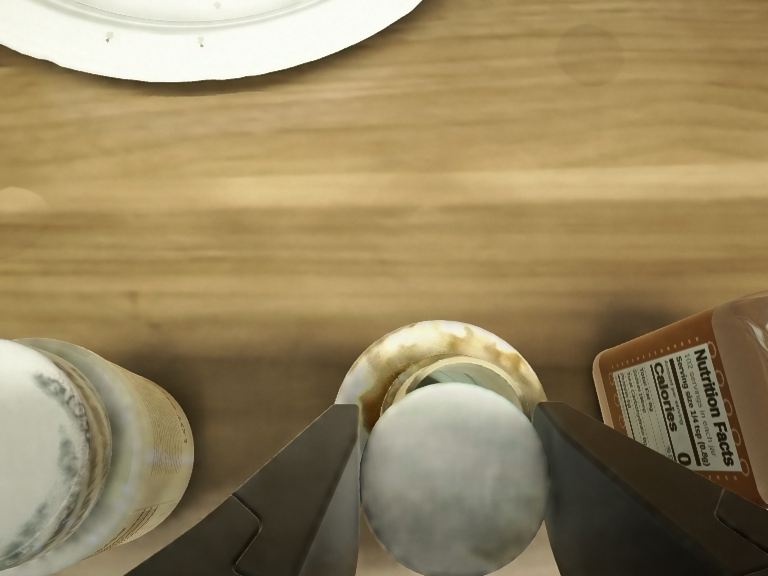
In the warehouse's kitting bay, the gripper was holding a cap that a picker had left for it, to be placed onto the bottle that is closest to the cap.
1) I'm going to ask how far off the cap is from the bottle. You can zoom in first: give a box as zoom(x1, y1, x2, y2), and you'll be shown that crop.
zoom(300, 176, 700, 576)
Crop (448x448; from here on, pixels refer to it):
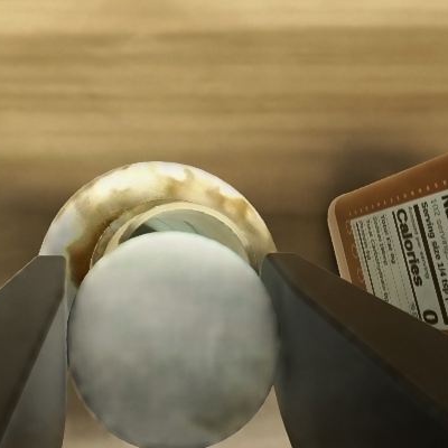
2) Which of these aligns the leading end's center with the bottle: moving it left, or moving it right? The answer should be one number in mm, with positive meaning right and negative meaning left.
4
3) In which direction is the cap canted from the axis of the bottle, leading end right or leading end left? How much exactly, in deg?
4 deg right
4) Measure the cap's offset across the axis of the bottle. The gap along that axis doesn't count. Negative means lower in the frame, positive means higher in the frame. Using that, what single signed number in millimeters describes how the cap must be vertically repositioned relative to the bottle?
+9 mm
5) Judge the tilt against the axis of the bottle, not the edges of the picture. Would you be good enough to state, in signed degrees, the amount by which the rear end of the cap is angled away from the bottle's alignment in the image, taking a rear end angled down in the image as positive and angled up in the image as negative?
-5°
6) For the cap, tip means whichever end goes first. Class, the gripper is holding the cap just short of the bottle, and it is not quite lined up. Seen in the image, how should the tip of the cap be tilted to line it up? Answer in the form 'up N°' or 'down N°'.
up 5°
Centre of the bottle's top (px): (185,276)
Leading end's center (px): (166,342)
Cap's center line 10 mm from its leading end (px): (173,337)
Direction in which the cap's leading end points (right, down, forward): [0.00, 0.32, 0.95]
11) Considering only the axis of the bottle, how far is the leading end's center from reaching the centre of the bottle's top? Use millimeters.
Unclear when looking along the axis: roughly 0 to 6 mm. A look from the side would help.
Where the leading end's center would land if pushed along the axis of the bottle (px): (161,341)
